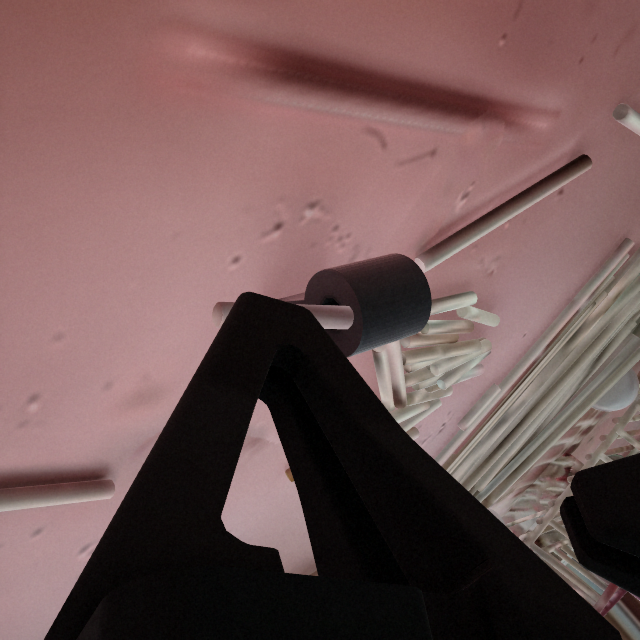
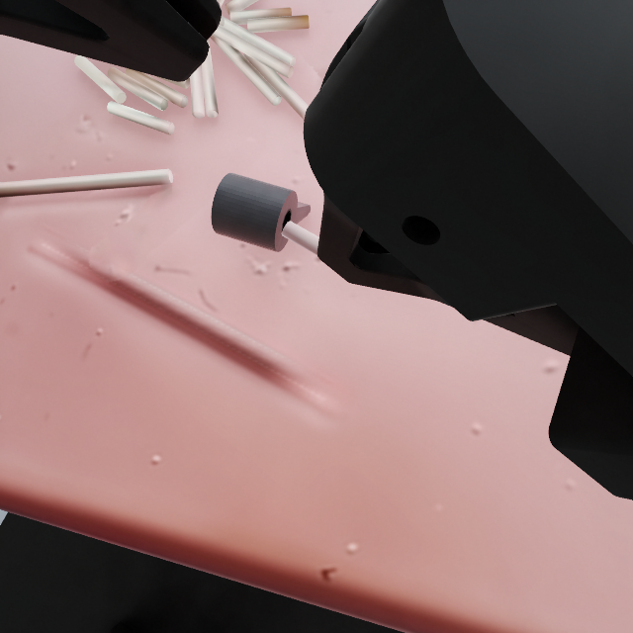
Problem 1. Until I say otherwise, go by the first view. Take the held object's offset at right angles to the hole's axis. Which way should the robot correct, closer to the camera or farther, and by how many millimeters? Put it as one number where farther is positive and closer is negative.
+8 mm

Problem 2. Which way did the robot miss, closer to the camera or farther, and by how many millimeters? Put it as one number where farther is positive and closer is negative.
-8 mm

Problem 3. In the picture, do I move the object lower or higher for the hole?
Move it higher in the picture.

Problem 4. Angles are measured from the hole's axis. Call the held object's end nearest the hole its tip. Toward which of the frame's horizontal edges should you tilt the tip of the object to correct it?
Toward the top edge

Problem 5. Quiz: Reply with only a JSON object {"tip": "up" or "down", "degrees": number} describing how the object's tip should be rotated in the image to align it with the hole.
{"tip": "up", "degrees": 14}
